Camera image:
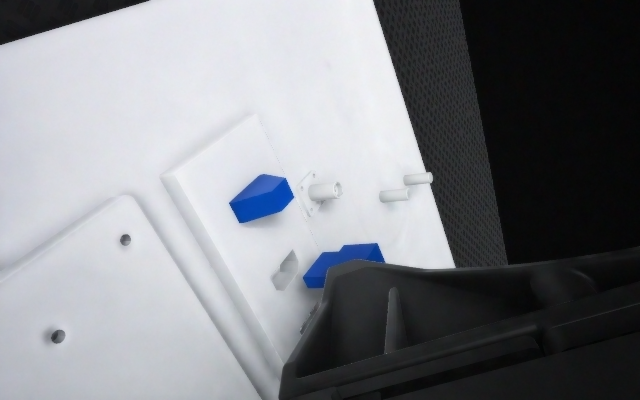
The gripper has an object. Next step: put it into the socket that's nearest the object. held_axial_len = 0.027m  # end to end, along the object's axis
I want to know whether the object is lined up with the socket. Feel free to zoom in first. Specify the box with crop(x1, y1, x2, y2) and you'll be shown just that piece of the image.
crop(240, 210, 350, 320)
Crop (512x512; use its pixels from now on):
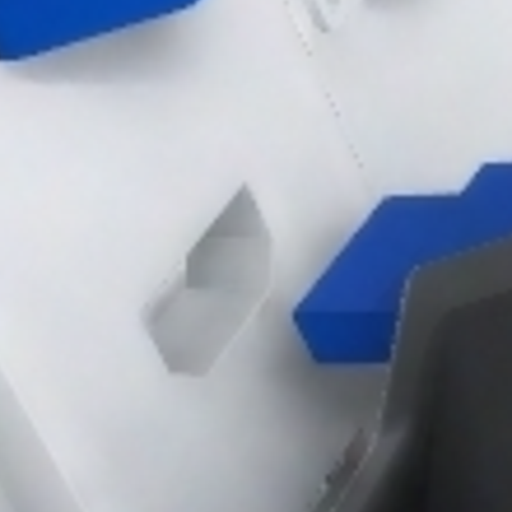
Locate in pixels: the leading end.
[358, 290]
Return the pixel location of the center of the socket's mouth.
[218, 289]
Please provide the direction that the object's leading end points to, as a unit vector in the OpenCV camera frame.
[-0.78, 0.11, 0.61]
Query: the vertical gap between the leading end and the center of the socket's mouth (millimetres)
11.6
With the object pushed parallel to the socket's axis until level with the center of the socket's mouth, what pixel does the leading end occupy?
[255, 289]
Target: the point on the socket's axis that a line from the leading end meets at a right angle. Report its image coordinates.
[321, 291]
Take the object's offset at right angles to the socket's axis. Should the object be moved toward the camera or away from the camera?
toward the camera
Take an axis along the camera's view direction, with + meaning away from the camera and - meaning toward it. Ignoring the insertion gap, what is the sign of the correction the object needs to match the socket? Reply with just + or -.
-
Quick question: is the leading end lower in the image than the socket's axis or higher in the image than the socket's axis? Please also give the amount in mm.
0.1 mm higher
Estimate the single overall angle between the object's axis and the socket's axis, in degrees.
3
